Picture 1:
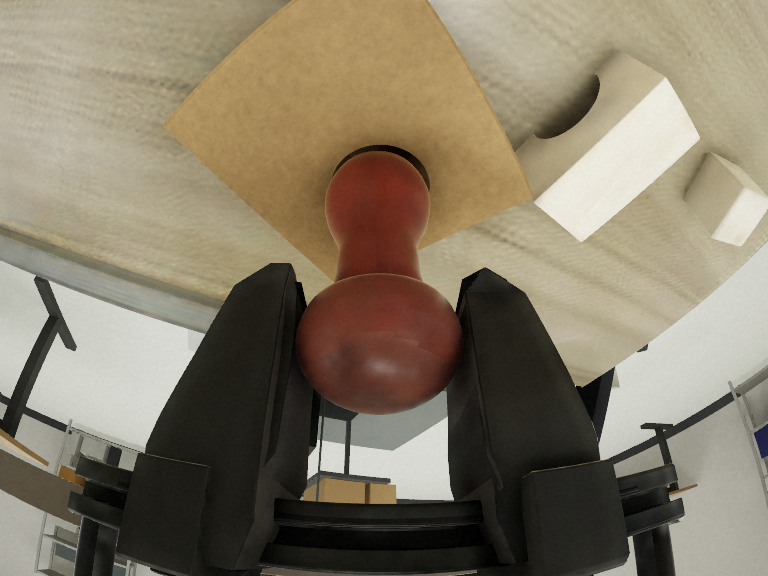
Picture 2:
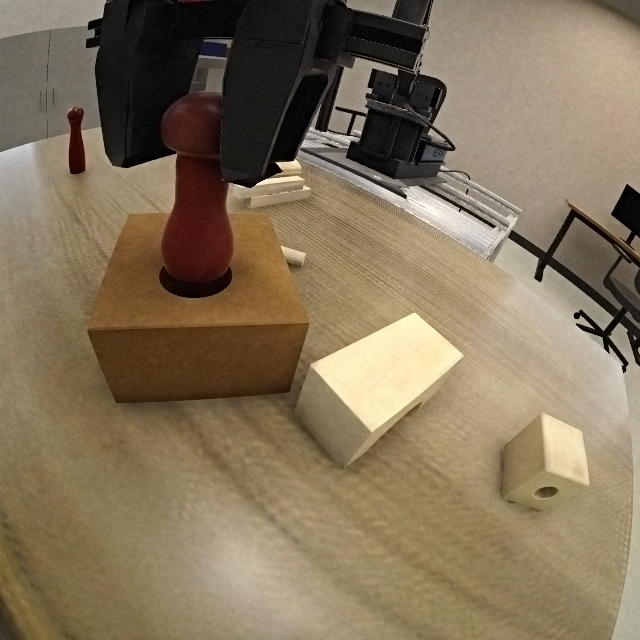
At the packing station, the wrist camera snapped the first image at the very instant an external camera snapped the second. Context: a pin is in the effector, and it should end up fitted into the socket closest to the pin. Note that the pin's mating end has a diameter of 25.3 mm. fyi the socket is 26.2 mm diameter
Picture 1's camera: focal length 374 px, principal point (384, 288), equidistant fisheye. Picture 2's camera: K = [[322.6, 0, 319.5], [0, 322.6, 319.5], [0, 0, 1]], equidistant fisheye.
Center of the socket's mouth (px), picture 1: (380, 188)
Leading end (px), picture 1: (377, 189)
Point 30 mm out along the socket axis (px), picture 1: (379, 268)
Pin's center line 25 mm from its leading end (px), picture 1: (378, 255)
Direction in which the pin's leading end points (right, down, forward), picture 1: [-0.02, -0.74, 0.67]
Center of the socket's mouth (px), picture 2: (195, 274)
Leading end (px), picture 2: (196, 263)
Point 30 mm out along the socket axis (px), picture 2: (198, 193)
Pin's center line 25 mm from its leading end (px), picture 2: (200, 197)
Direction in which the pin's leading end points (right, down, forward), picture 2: [-0.26, 0.72, 0.64]
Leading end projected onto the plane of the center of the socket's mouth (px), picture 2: (196, 271)
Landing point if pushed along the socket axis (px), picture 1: (377, 183)
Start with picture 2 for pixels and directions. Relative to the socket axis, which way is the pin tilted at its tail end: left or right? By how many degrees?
Right, 1 degree
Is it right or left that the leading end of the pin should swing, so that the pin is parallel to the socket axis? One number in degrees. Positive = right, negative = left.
1
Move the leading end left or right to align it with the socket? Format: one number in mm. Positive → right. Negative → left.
-0.3
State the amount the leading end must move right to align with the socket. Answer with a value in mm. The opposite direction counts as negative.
-0.3
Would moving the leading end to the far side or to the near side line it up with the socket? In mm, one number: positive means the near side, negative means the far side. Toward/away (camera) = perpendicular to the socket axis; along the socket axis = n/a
1.9
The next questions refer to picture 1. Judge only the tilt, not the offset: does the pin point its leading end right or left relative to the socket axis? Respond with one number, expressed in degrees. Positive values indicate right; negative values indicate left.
-1
